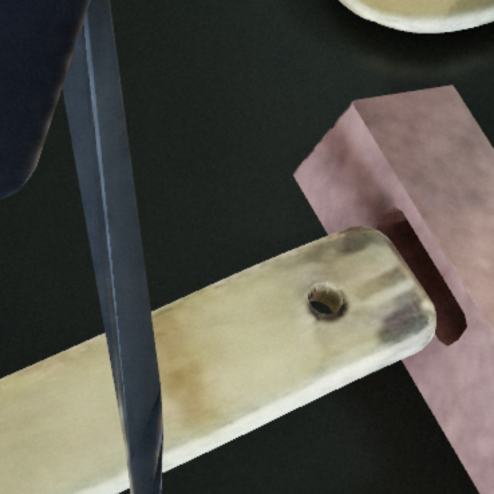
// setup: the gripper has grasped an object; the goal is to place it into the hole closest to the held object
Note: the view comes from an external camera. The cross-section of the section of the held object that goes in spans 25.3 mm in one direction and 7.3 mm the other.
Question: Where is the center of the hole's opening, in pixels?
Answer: (420, 276)
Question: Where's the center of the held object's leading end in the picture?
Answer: (411, 278)
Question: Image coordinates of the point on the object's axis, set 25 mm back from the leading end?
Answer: (290, 332)
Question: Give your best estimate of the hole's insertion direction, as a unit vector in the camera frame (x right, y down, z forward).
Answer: [0.70, -0.15, 0.70]
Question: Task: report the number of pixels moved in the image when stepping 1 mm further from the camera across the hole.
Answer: 4.0
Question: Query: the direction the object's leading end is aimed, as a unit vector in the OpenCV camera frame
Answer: [0.81, -0.34, 0.47]
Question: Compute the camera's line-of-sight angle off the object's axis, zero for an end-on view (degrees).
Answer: 62.9°
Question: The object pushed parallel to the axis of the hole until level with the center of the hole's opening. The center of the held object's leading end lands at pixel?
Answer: (422, 275)
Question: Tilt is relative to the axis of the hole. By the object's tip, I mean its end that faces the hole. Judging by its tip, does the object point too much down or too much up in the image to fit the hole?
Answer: up
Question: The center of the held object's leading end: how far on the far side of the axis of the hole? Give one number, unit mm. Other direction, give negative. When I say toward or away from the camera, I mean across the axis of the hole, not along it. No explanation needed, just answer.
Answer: -0.4
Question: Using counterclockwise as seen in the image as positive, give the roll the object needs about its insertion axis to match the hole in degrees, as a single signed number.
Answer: -2.6
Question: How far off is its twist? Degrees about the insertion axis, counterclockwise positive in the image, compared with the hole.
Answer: +2.6
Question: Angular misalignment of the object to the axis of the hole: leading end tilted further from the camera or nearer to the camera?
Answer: Nearer
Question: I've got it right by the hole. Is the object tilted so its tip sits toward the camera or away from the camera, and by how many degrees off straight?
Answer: Tip toward the camera, 16.7°
